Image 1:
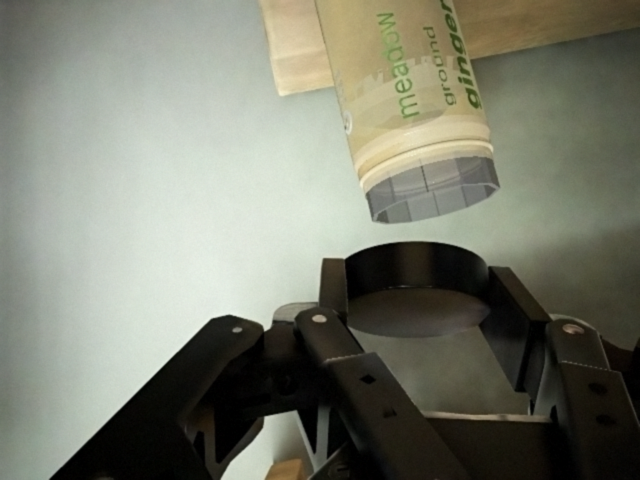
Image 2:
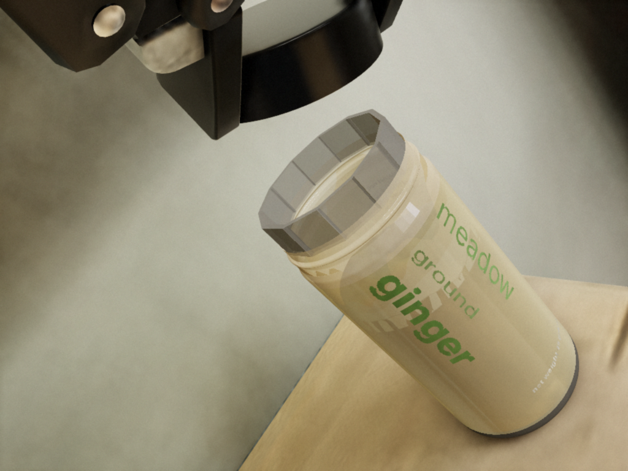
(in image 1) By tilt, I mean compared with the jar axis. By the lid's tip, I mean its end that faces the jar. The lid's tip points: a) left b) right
b
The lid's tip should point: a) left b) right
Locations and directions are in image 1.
a
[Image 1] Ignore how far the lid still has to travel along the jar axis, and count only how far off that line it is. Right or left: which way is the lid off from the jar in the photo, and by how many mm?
Left, 13.0 mm
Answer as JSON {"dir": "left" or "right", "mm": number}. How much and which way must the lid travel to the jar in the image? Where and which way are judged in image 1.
{"dir": "right", "mm": 13.0}
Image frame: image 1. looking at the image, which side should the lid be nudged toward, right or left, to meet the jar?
right
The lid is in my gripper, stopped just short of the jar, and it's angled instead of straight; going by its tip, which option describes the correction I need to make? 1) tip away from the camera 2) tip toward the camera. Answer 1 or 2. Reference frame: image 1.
2
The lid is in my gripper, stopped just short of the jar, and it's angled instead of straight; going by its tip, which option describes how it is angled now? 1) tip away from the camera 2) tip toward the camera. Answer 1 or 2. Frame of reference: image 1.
1
